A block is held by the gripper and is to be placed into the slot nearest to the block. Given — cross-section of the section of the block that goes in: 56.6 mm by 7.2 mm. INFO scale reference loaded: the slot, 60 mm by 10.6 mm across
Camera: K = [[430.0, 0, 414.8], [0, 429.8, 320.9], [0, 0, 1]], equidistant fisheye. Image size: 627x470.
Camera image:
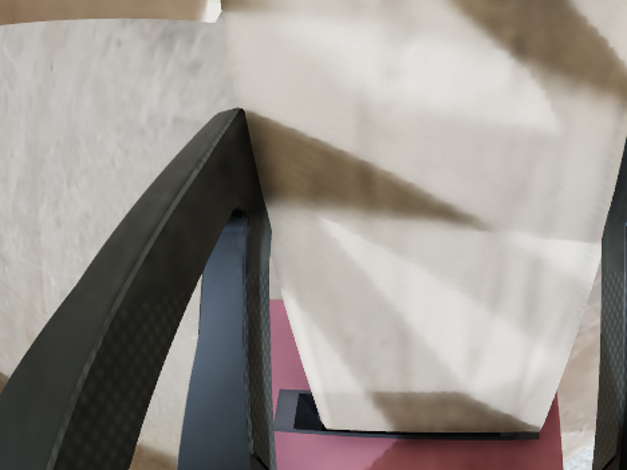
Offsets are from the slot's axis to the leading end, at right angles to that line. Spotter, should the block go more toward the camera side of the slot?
No

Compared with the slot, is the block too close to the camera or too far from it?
Too close

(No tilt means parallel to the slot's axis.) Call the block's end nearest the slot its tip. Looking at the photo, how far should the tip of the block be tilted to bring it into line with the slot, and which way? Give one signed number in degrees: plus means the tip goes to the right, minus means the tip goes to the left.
3°

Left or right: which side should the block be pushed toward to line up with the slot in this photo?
left

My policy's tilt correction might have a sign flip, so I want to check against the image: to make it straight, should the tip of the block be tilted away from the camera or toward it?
The tip should be tilted away from the camera.
